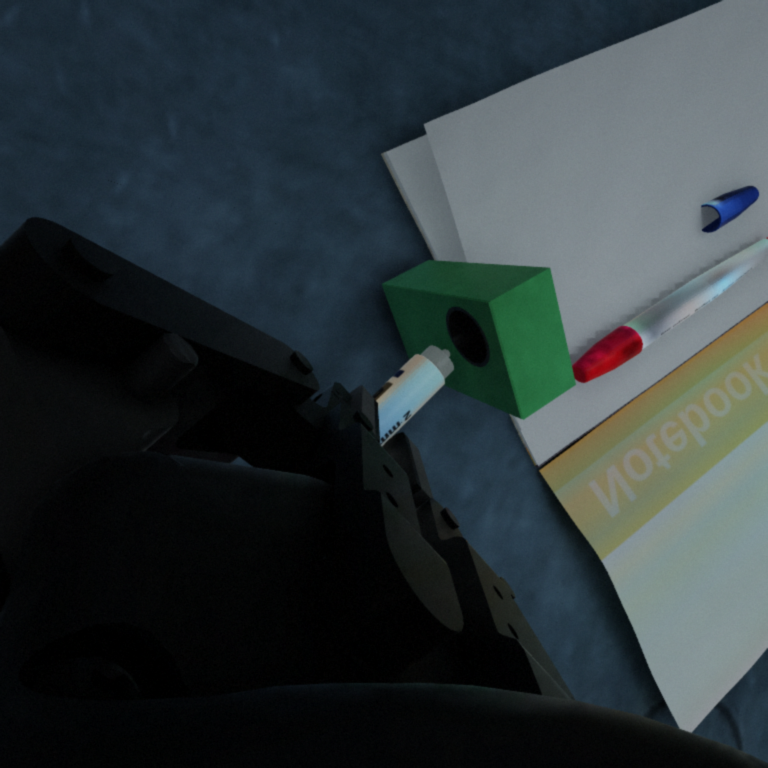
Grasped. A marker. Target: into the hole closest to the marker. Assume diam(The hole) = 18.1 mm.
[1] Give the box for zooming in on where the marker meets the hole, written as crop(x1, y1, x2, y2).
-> crop(320, 290, 520, 490)
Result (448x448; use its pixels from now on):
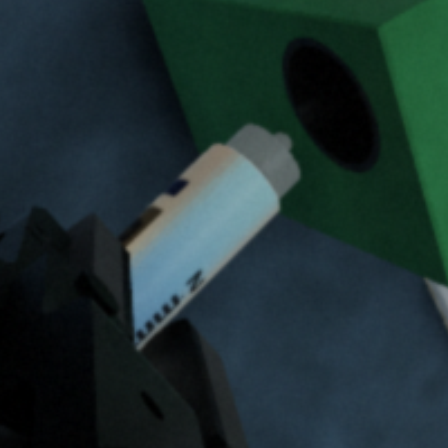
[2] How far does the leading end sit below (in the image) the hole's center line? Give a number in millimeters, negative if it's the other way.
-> +0.8
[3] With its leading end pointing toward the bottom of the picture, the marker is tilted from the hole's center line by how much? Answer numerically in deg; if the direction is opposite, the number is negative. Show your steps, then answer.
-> Leading end at x=288, y=136
30 mm back along its center line: x=140, y=280
If it were straight, that would be at x=112, y=238
The difference has a component of 50.9 px toward the bottom of the picture
At about 7.38 px/mm, that's 50.9 / 7.38 = 6.9 mm
Its rear end leans asin(6.9 / 30) = 13° that way, so its leading end points toward the top of the picture
So: -13
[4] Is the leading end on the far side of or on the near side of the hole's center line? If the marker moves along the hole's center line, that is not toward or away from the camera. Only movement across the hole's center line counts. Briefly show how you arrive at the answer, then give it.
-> Leading end at x=288, y=136, hole at x=329, y=106
Gap along the axis ≈ 4.1 mm
Pushed straight in, it lands at x=310, y=123
Its miss has a component of 25.2 px to the far side
Scale that way ≈ 3.3 px/mm
Offset = 25.2 / 3.3 = 7.6 mm
So: Far side
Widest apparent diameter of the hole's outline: 131 px
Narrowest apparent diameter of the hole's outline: 62 px
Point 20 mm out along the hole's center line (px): x=211, y=174
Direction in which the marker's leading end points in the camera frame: [0.70, -0.67, 0.25]
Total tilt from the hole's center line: 14 deg
